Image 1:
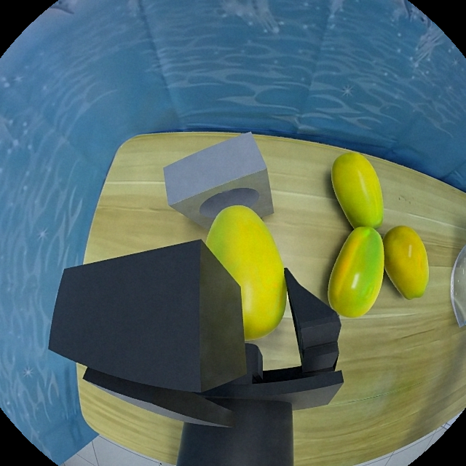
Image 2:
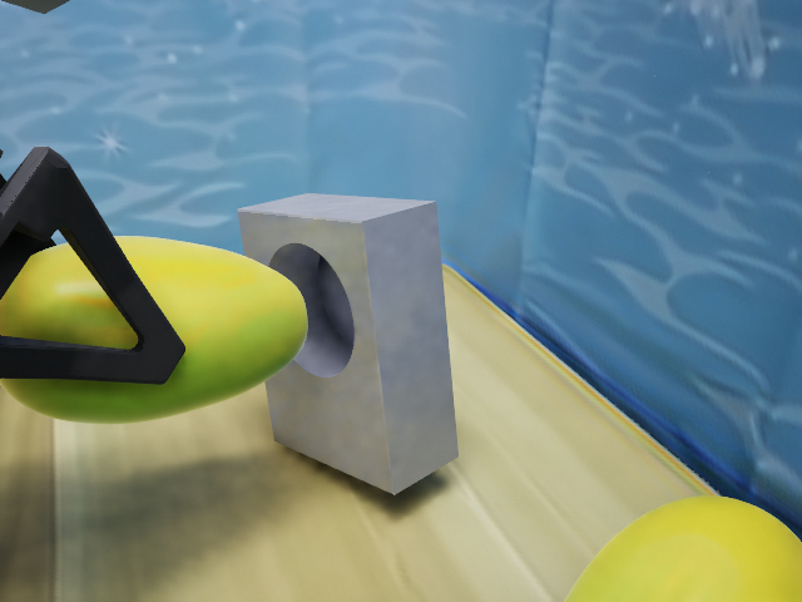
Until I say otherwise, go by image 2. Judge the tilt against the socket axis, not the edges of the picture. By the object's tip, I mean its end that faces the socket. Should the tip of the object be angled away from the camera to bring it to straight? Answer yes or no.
yes
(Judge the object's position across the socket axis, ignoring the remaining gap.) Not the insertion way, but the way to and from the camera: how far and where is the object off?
2.4 mm too close to the camera
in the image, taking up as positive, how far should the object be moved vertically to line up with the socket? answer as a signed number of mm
+1.4 mm
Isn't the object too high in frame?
No
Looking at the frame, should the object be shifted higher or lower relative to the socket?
Higher
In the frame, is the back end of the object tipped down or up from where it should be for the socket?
up
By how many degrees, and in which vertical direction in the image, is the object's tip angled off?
14° down
